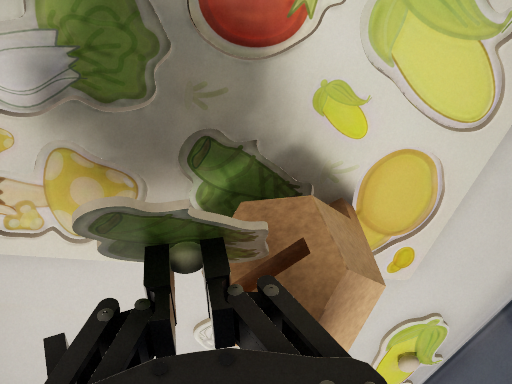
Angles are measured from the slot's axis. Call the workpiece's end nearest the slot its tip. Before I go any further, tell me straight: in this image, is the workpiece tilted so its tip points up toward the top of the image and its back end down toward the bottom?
Yes

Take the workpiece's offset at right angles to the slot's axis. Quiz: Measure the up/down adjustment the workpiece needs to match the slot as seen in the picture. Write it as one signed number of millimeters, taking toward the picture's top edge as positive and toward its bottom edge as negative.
-4.2 mm

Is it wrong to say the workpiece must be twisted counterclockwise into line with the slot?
No

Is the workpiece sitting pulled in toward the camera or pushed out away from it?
Pushed out away from the camera, 2.1 mm.

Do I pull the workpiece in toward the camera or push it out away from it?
Pull it in toward the camera, 2.1 mm.
